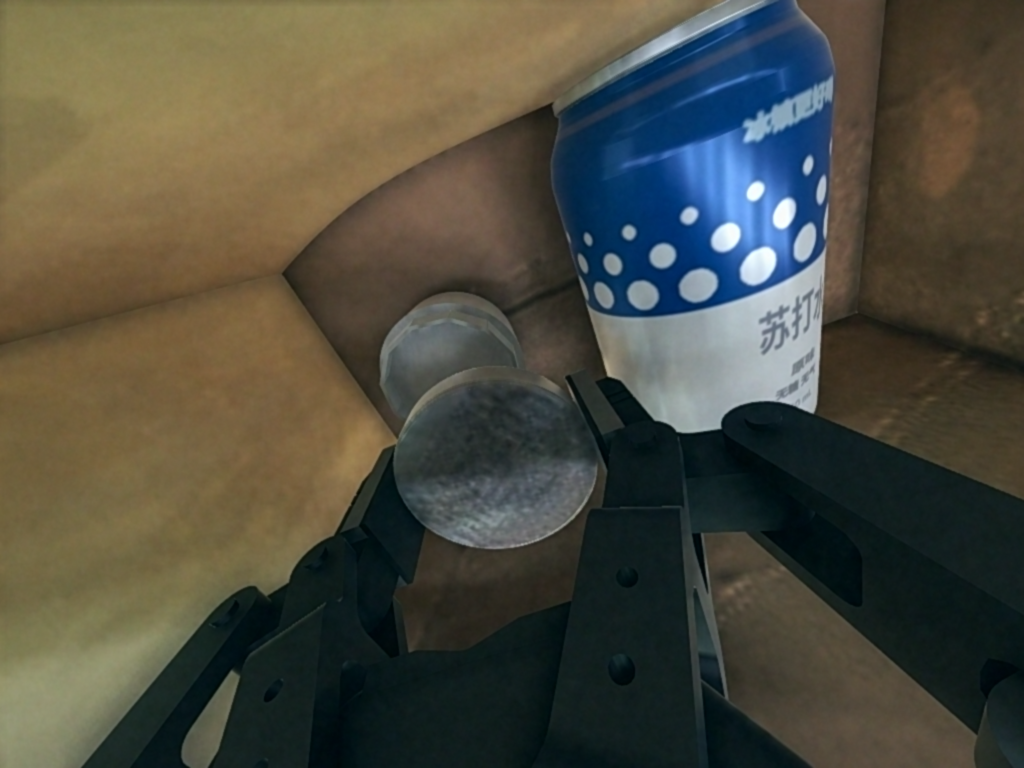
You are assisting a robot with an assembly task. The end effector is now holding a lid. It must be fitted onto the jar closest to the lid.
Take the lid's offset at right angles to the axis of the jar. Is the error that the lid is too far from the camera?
Yes
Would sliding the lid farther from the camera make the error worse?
Yes
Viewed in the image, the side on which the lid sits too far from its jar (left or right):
Right
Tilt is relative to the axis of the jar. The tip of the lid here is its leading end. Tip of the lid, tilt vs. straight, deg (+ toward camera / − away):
-6.8°
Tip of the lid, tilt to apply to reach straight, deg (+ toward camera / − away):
6.8°
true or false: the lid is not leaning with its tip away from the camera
false
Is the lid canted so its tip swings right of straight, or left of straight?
Right
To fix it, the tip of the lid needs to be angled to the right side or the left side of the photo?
It needs to be angled to the left side.
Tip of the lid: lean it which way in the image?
Left
